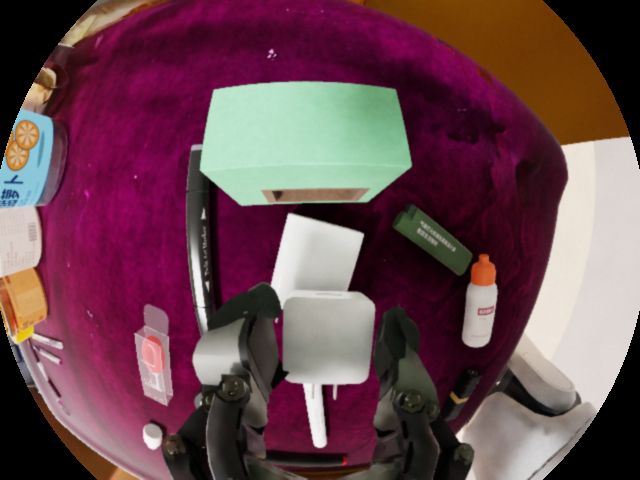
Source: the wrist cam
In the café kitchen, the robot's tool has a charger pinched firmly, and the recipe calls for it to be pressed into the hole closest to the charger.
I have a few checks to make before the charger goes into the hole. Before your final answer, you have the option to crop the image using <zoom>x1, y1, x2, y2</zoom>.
<zoom>160, 110, 470, 420</zoom>
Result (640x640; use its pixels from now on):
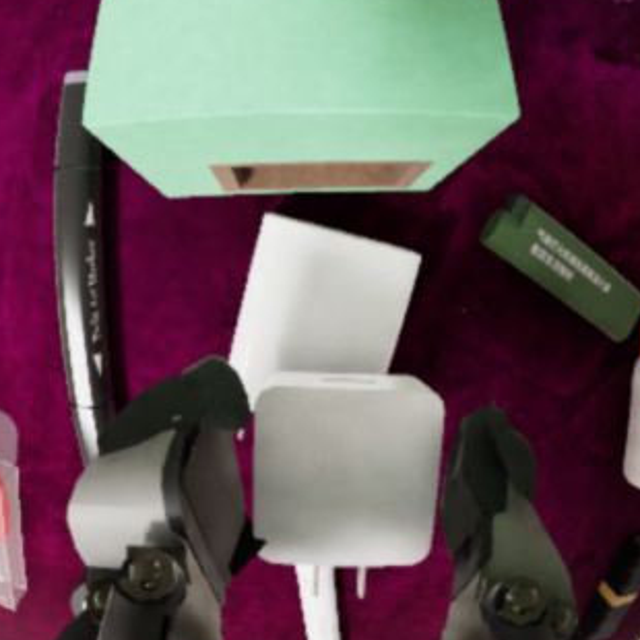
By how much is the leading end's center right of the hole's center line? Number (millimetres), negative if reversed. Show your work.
Leading end at (349, 380), hole at (320, 176)
Gap along the axis ≈ 53.0 mm
Pushed straight in, it lands at (340, 169)
Its miss has a component of 20.4 px right
Scale that way ≈ 3.85 px/mm
Offset = 20.4 / 3.85 = 5.3 mm
Answer: 5.3
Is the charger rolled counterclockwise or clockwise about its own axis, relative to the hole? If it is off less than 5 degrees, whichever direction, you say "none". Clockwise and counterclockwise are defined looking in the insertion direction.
none
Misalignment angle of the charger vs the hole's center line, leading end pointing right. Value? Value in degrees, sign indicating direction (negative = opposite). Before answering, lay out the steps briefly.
Leading end at (349, 380)
50 mm back along its center line: (340, 555)
If it were straight, that would be at (354, 554)
The difference has a component of 14.7 px left
At about 3.69 px/mm, that's 14.7 / 3.69 = 4.0 mm
Its rear end leans asin(4.0 / 50) = 5° that way, so its leading end points right
Answer: 5
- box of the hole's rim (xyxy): [230, 164, 413, 189]
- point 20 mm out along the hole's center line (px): (323, 251)
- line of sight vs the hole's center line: 75 degrees
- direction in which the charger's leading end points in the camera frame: [0.04, -1.00, 0.07]
